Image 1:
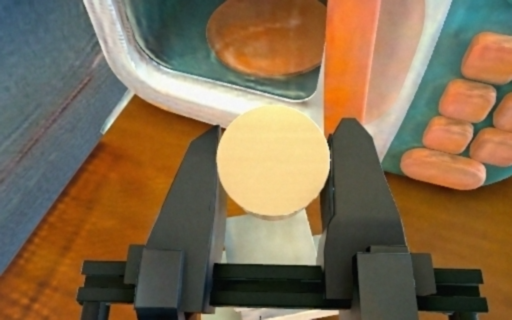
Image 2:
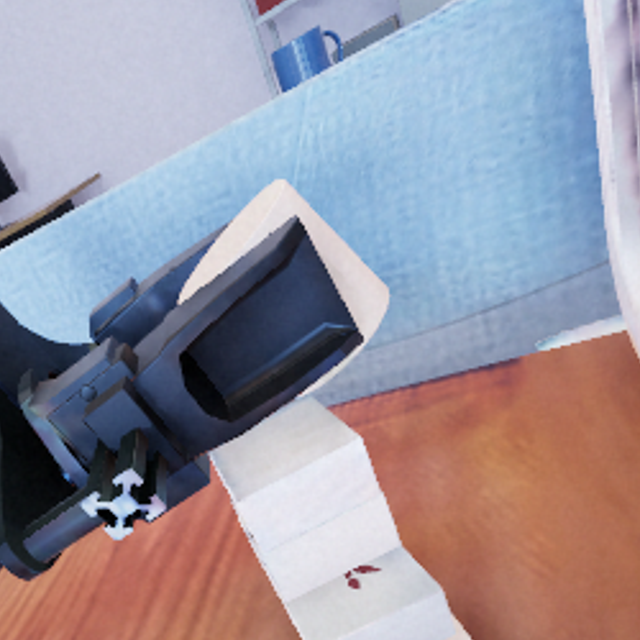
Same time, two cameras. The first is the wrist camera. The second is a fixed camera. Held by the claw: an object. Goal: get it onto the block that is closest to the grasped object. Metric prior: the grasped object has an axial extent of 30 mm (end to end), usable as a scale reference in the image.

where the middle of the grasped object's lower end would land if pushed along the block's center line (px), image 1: [272, 201]
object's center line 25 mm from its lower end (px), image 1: [272, 162]
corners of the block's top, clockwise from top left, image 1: [220, 217], [304, 204], [325, 284], [231, 301]

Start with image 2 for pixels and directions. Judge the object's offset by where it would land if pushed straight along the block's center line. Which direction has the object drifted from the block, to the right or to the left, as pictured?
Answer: It has drifted to the right.

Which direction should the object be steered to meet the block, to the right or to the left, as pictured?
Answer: It should be steered to the left.
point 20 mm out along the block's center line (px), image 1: [271, 224]

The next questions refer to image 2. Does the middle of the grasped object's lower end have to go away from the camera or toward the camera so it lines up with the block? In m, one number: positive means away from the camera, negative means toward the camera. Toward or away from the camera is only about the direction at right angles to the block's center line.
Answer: +0.0003
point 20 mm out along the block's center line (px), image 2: [243, 369]
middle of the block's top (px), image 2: [275, 443]
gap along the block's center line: 0.0176 m
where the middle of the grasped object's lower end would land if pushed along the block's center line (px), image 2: [354, 411]
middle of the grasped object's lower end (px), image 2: [330, 342]
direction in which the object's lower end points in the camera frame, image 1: [0.04, 0.19, 0.98]
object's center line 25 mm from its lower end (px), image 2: [244, 260]
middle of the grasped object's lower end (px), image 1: [272, 176]
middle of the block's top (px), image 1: [270, 249]
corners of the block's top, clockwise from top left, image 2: [205, 448], [309, 392], [363, 437], [236, 503]

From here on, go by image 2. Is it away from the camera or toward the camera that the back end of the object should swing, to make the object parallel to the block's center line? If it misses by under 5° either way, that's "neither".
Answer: neither

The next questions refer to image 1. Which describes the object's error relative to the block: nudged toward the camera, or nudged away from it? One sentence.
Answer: It's nudged away from the camera.

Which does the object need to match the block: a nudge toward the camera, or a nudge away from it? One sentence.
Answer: It needs a nudge toward the camera.
